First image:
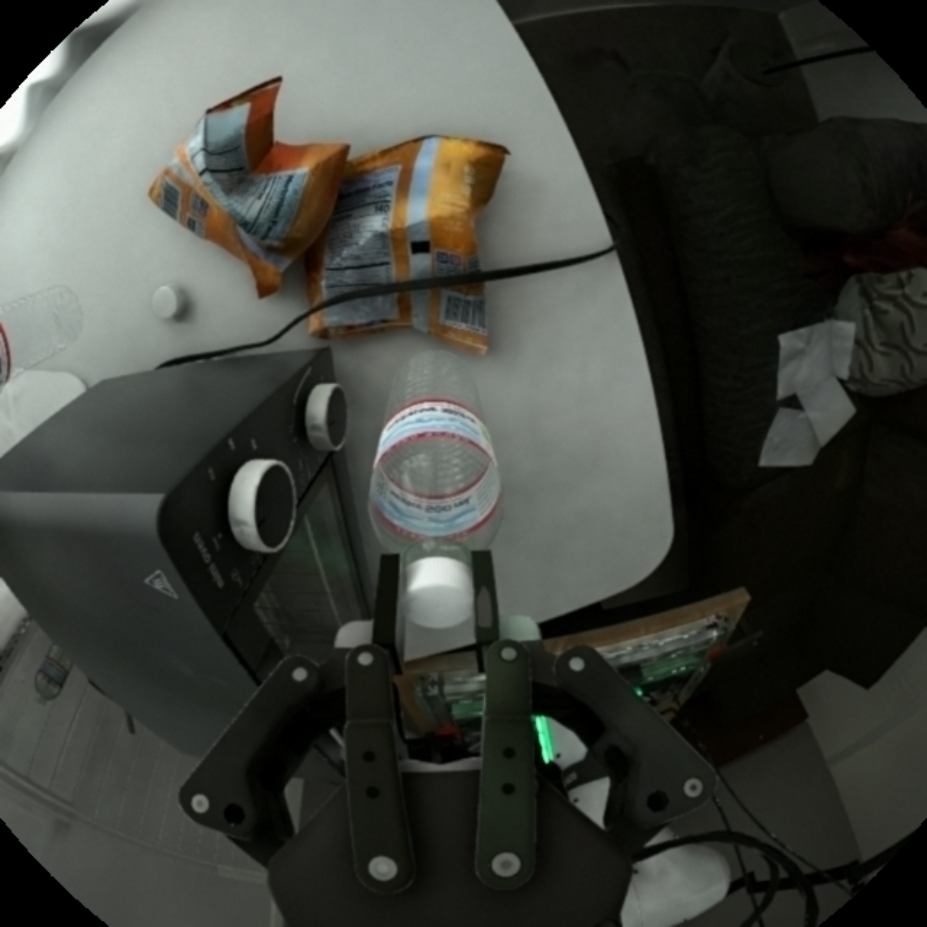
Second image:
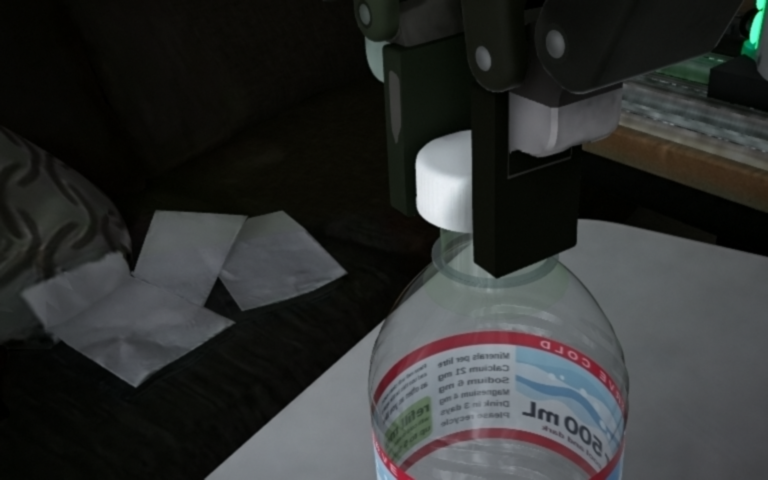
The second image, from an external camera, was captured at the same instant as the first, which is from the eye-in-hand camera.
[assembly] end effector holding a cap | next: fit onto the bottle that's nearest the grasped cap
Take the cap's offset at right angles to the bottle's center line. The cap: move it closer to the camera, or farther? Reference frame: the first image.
Farther
